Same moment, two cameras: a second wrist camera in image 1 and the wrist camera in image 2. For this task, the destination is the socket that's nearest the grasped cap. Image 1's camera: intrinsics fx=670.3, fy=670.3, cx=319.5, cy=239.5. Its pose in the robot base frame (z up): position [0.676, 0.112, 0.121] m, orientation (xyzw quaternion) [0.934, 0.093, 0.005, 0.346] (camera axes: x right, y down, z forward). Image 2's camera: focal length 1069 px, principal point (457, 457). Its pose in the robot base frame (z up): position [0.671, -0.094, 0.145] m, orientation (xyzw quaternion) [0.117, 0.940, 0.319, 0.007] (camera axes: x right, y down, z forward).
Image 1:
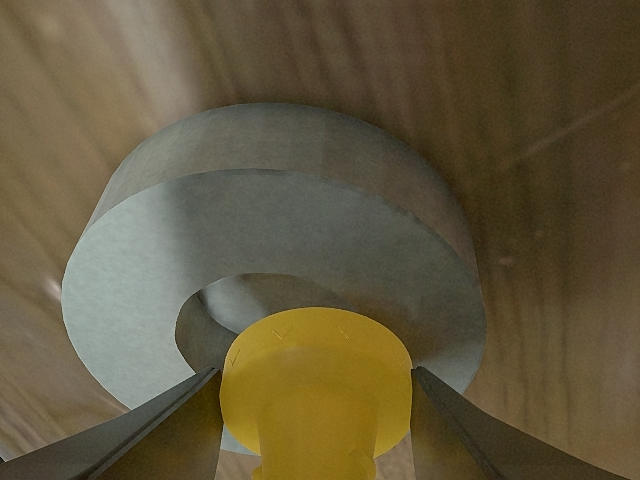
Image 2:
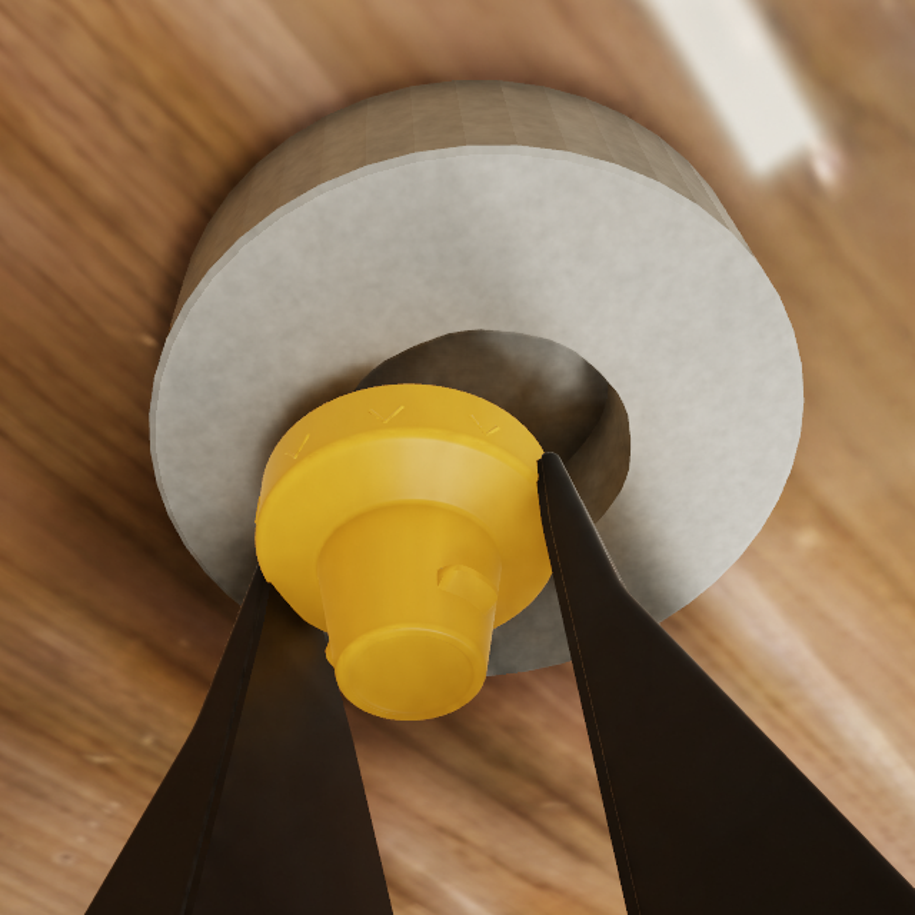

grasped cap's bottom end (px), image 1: (318, 374)
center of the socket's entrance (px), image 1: (272, 344)
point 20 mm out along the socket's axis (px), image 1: (261, 421)
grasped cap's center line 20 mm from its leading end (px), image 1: (316, 455)
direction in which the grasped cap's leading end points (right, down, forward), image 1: [0.02, -0.61, 0.79]
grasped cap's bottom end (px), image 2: (408, 500)
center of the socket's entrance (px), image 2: (480, 461)
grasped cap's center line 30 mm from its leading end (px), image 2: (411, 672)
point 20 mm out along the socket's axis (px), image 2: (493, 556)
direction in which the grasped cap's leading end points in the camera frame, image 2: [-0.05, -0.64, 0.76]
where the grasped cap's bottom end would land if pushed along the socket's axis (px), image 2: (407, 474)
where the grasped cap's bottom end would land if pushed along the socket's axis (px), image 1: (319, 353)

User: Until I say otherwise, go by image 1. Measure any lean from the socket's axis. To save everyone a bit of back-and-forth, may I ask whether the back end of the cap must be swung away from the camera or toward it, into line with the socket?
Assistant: Away

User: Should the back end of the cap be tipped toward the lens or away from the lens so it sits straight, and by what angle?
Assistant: Away from the lens, 3°

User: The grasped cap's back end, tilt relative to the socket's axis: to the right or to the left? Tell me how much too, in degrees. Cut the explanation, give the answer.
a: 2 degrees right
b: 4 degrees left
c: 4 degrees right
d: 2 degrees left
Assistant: a

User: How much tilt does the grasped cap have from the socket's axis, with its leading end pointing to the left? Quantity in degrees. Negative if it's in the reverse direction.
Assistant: 2

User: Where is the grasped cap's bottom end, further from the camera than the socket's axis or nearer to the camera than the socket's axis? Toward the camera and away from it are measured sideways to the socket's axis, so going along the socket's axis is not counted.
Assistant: further

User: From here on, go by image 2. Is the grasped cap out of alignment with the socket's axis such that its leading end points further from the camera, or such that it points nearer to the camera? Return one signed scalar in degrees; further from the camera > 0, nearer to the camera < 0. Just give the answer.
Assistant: -3
